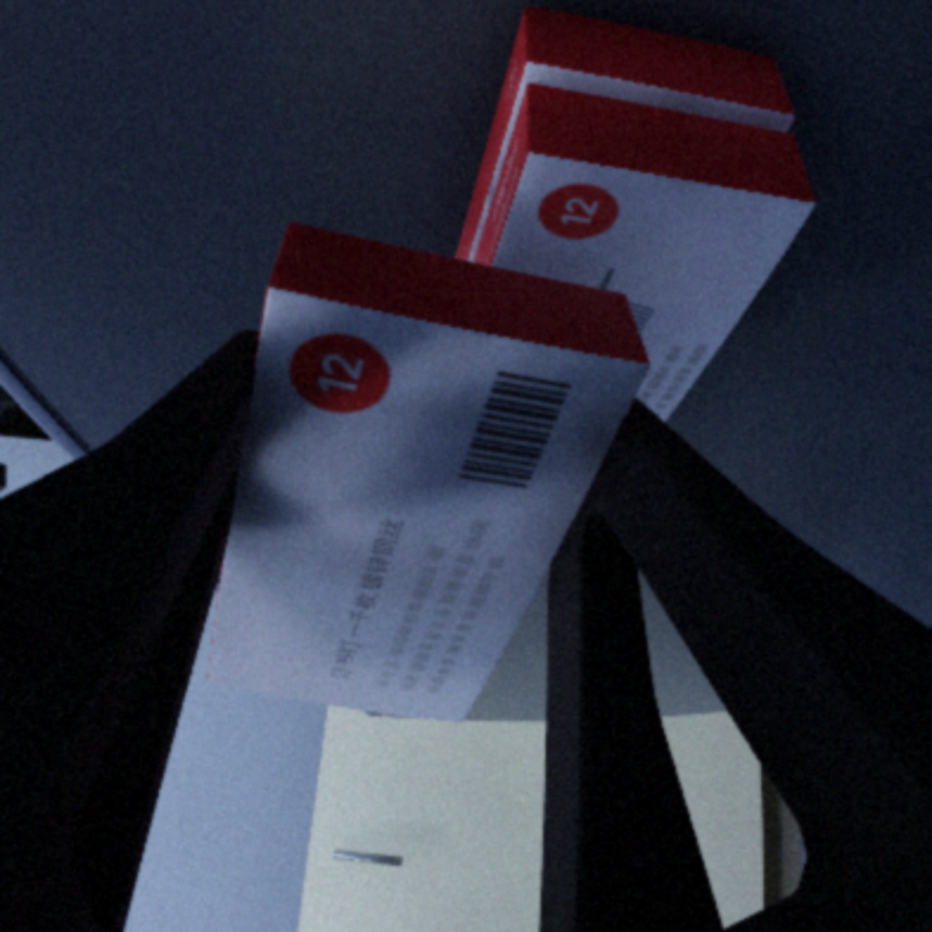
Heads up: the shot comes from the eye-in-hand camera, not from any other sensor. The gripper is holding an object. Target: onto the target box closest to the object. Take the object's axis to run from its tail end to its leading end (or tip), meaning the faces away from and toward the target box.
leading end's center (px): [391, 487]
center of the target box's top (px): [595, 347]
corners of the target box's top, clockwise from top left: [525, 151], [822, 204], [635, 464], [428, 440]
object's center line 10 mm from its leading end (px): [387, 547]
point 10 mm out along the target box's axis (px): [597, 408]
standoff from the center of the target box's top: 24.2 mm
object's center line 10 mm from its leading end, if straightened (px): [382, 562]
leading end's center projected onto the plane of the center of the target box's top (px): [409, 328]

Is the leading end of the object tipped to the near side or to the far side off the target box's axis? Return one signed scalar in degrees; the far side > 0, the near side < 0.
+20

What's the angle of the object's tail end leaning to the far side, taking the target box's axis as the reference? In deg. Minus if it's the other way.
-20

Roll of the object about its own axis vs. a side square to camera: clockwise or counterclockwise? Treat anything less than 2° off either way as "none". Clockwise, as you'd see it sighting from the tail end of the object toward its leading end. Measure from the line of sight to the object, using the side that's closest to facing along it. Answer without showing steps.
clockwise

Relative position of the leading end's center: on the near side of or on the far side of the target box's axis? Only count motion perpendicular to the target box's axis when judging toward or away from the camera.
near side

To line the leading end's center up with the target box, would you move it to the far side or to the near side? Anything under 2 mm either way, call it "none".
far side

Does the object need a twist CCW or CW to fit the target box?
It needs a 4° twist CCW.

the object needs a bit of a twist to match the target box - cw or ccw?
ccw

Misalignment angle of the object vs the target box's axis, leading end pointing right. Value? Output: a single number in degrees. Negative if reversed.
-5
